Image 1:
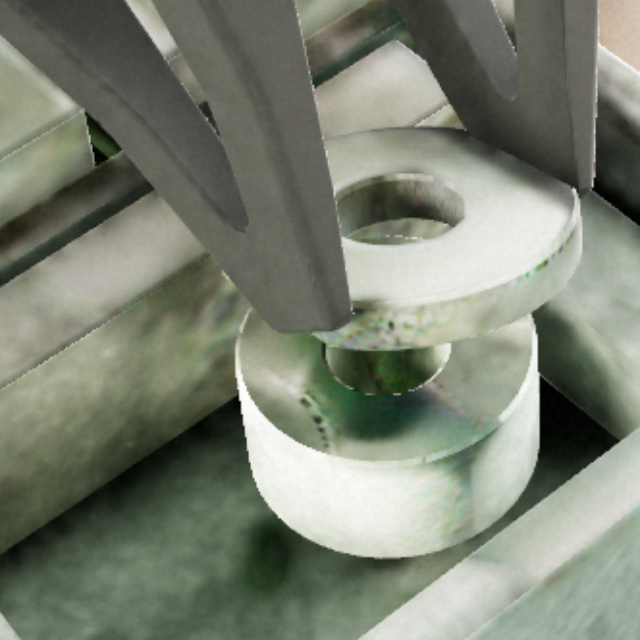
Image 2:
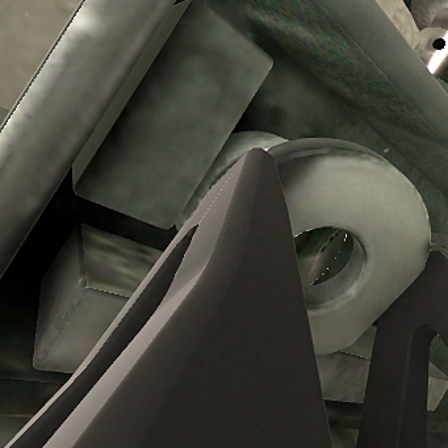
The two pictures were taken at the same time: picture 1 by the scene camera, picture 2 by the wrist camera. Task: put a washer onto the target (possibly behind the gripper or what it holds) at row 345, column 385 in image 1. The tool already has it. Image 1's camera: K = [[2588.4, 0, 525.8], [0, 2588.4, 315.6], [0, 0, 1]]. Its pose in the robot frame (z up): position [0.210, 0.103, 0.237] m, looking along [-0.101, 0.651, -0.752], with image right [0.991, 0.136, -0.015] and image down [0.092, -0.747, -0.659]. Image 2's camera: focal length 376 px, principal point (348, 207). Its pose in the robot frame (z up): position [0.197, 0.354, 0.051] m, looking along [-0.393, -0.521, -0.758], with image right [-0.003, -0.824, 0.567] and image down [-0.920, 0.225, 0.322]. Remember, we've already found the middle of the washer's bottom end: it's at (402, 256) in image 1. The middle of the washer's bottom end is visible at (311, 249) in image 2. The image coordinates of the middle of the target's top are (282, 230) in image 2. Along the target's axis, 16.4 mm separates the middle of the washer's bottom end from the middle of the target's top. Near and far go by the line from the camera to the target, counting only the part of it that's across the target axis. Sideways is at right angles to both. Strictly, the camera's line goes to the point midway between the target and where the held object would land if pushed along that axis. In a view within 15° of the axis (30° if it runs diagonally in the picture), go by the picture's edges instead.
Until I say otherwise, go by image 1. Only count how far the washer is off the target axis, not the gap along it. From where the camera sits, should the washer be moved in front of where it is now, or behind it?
in front
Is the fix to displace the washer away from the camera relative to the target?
No
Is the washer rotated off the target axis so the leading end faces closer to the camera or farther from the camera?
Closer
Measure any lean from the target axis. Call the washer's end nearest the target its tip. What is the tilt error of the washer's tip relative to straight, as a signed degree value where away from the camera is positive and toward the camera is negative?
-17°
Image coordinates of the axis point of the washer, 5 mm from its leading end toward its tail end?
(398, 222)
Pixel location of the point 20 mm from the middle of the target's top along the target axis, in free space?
(376, 242)
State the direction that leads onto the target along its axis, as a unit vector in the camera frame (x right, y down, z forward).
[0.02, 0.66, 0.75]
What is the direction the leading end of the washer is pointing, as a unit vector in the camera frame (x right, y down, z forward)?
[0.06, 0.85, 0.52]
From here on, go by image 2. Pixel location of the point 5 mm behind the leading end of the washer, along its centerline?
(317, 263)
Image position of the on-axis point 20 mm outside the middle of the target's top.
(326, 267)
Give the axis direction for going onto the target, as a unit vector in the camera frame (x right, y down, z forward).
[-0.57, -0.32, 0.76]
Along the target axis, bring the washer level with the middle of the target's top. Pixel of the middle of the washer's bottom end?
(276, 220)
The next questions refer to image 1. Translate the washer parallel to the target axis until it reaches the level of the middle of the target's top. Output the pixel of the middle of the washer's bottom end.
(408, 339)
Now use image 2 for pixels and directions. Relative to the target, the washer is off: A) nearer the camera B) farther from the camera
A
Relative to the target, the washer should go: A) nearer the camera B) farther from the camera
B
